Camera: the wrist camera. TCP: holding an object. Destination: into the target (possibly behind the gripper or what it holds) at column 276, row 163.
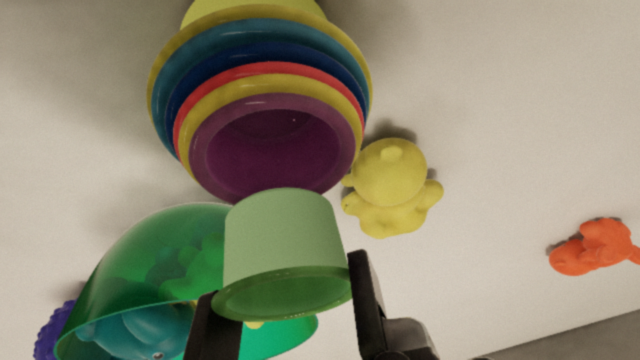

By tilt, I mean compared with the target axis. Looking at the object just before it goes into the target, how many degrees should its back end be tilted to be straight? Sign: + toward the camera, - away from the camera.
+3.7°
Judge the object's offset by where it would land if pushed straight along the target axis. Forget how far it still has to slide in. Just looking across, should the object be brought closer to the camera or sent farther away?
closer
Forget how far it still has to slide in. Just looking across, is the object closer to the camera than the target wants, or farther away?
farther away
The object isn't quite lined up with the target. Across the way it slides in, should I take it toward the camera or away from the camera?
toward
